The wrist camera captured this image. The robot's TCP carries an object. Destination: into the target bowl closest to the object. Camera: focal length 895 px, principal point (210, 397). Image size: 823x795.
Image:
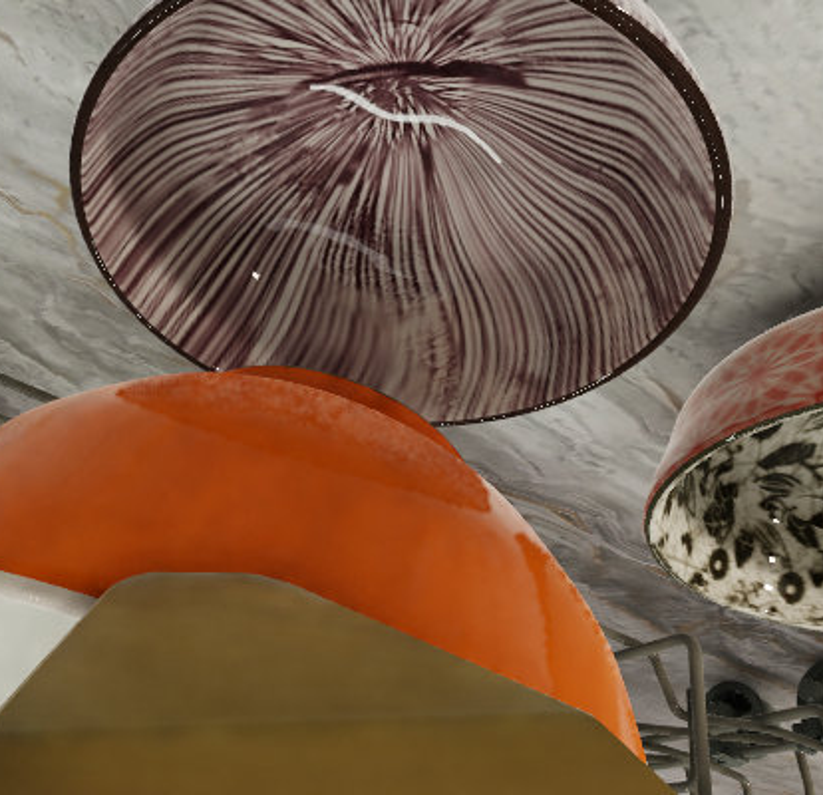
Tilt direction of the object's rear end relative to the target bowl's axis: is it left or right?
Left
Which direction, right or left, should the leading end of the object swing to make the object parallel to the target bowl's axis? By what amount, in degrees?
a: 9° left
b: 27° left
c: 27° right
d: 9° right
a
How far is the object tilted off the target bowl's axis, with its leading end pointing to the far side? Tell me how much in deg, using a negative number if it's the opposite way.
2
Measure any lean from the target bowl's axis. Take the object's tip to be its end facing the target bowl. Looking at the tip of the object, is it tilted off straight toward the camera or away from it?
Away
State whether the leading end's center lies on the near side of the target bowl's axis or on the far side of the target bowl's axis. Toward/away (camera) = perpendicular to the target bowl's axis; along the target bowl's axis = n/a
Far side
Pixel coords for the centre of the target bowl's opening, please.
(369, 250)
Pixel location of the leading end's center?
(324, 464)
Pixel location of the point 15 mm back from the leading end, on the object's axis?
(296, 537)
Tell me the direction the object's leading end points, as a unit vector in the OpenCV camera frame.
[0.37, -0.75, 0.54]
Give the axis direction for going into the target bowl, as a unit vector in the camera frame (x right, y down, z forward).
[0.23, -0.81, 0.54]
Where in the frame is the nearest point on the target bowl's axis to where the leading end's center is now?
(338, 421)
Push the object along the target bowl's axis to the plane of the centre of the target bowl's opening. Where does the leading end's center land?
(355, 299)
